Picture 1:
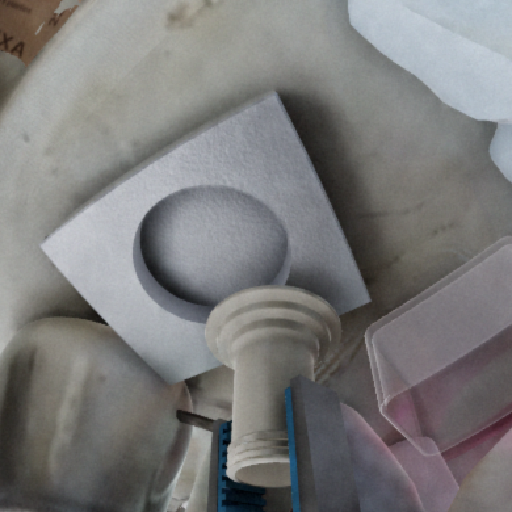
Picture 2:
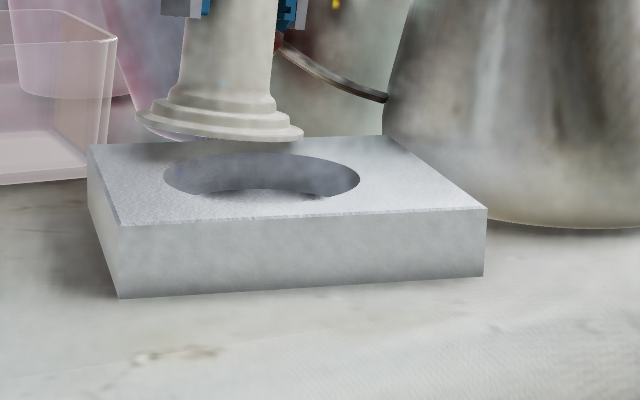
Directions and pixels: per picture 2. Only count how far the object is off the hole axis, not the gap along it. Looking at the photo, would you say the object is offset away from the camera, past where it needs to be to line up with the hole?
Yes
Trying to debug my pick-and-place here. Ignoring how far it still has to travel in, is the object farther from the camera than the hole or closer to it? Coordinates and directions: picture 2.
Farther
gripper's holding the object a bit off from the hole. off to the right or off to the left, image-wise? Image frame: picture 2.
to the left
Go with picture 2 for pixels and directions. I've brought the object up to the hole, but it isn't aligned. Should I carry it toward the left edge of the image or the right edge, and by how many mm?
The right edge, 12.4 mm
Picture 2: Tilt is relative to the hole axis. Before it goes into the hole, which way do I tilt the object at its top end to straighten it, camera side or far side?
Camera side
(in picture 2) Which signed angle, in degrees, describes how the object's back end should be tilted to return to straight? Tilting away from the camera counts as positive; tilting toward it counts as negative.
-6°
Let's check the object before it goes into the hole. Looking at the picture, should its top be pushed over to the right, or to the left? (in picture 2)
Left
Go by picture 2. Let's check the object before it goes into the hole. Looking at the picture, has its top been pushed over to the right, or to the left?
Right
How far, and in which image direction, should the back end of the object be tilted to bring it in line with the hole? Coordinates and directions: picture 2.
6° to the left
